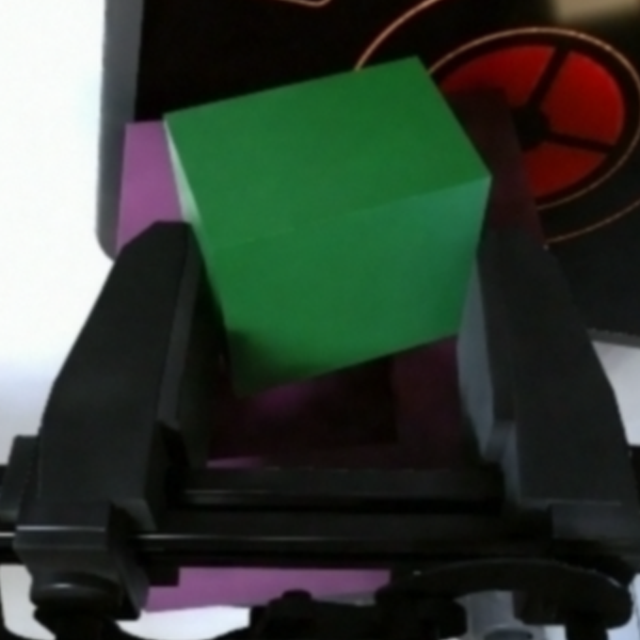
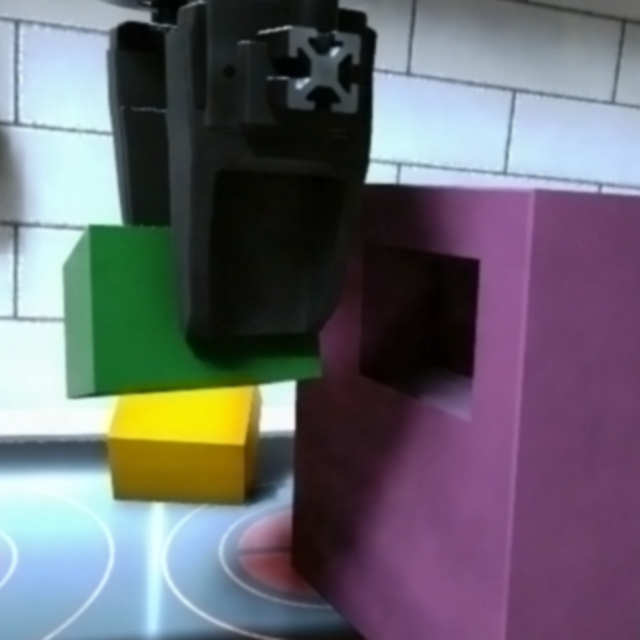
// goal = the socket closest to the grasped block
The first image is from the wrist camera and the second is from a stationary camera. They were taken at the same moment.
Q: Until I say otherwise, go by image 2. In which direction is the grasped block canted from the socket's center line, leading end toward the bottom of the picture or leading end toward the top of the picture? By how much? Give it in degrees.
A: 1 degree down
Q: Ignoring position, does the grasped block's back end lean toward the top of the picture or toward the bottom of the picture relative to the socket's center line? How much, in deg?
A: 1 degree up
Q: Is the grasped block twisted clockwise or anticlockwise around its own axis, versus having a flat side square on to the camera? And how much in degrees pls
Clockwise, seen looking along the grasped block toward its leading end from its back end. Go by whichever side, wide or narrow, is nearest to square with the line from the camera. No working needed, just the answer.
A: 6 degrees anticlockwise
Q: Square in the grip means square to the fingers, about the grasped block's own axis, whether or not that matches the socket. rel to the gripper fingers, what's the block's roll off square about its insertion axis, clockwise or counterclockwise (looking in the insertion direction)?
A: counterclockwise
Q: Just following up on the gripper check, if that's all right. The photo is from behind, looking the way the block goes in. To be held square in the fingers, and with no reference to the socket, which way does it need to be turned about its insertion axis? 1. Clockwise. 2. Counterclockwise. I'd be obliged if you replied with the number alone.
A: 1
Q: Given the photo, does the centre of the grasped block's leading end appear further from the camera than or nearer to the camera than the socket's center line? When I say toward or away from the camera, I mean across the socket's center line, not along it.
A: further
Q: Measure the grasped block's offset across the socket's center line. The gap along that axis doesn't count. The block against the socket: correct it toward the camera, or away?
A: toward the camera
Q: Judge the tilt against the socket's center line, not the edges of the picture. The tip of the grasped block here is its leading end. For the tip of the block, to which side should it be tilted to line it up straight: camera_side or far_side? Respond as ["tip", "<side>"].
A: ["tip", "far_side"]
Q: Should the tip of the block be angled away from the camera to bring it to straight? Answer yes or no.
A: yes
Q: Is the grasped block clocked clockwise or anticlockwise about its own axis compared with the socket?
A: anticlockwise
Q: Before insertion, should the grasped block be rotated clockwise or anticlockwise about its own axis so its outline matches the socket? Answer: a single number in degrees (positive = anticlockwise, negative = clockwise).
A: -15
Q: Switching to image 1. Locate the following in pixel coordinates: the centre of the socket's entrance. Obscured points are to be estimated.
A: [283, 381]
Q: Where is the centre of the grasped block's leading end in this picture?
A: [324, 304]
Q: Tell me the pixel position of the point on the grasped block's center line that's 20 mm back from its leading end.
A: [324, 225]
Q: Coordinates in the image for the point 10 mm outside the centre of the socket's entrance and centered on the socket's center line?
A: [277, 352]
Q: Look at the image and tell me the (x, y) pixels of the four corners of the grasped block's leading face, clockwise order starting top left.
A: [194, 276], [401, 221], [460, 332], [236, 399]
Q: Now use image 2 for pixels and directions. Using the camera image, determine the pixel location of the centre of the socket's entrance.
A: [412, 323]
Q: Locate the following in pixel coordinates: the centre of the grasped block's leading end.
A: [280, 316]
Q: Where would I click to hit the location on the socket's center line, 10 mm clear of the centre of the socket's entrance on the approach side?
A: [370, 326]
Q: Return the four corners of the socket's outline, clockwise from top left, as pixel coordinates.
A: [364, 241], [480, 259], [470, 422], [359, 374]
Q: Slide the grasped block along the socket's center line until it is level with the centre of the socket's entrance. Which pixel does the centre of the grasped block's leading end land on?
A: [388, 311]
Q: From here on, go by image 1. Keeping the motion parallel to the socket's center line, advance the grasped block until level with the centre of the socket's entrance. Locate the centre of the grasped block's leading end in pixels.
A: [334, 382]
